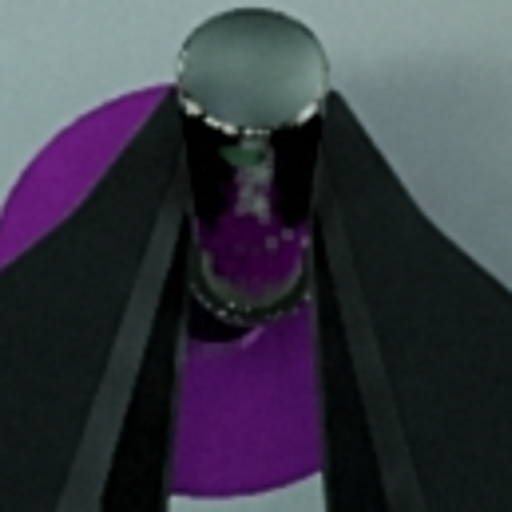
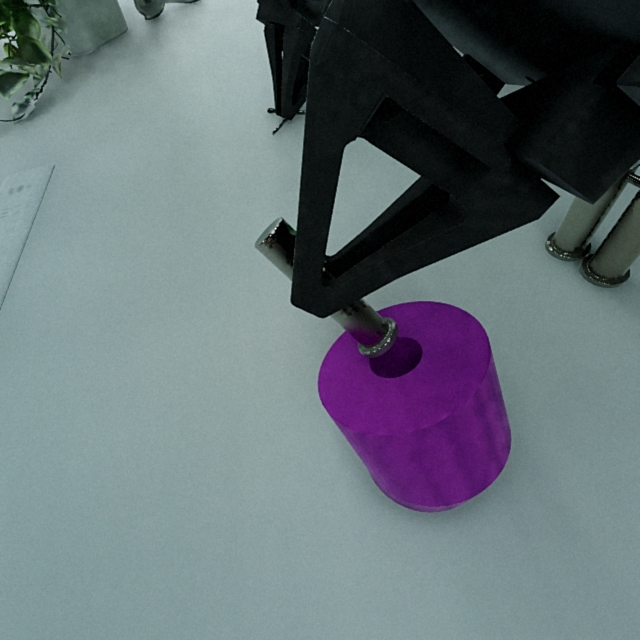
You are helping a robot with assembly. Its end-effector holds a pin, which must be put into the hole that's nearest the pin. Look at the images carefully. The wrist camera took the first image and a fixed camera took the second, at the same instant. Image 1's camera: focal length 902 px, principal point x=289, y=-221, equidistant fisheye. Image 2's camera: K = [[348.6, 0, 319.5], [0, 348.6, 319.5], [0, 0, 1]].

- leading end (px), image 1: x=251, y=270
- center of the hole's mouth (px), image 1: x=203, y=291
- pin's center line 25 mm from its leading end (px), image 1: x=251, y=215
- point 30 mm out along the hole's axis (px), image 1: x=186, y=296
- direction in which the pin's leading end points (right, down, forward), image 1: [-0.04, 0.75, 0.66]
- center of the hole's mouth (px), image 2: x=395, y=356
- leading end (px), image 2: x=380, y=339
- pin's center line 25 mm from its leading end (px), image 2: x=341, y=302
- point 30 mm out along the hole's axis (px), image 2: x=369, y=301
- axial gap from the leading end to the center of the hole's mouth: 5 mm
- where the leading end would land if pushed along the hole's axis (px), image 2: x=384, y=347
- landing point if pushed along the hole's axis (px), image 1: x=251, y=270
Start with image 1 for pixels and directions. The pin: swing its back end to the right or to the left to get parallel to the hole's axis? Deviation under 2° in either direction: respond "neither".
neither
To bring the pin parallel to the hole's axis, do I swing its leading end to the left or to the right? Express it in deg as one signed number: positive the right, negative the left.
+1
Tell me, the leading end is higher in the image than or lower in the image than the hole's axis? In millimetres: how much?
4 mm higher
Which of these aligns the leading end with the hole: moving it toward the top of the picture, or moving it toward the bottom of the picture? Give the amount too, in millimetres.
4 mm down
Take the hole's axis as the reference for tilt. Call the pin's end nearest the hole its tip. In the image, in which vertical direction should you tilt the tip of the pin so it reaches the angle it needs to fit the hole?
Up
